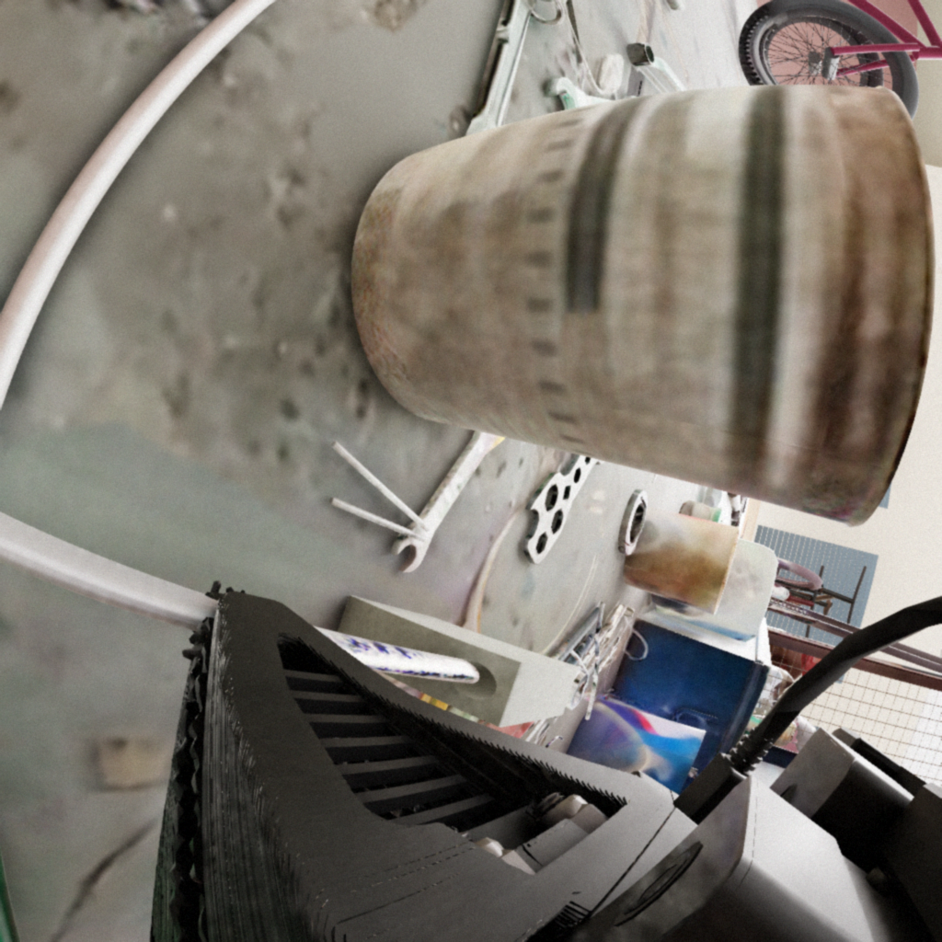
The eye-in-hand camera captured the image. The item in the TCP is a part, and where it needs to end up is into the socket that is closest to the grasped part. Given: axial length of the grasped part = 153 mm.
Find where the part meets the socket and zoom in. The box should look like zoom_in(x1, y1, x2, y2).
zoom_in(350, 600, 530, 780)
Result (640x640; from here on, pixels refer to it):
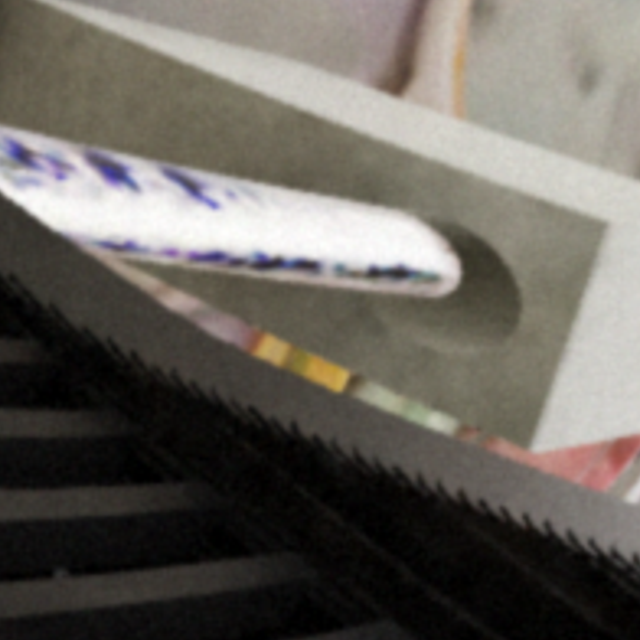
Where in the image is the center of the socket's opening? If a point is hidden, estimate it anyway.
x=432, y=281
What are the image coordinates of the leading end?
x=405, y=252
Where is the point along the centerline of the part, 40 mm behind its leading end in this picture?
x=67, y=193
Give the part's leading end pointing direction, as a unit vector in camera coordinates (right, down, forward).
[0.55, 0.41, 0.73]
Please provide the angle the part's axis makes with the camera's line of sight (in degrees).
35°
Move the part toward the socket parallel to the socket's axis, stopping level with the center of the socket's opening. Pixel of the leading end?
x=432, y=253
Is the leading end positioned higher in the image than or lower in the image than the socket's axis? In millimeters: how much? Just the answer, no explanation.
Higher, 2.4 mm
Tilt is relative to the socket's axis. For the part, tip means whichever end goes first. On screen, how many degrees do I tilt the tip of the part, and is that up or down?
3°, up
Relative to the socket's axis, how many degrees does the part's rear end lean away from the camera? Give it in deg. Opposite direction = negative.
5
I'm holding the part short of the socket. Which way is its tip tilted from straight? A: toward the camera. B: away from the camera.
A
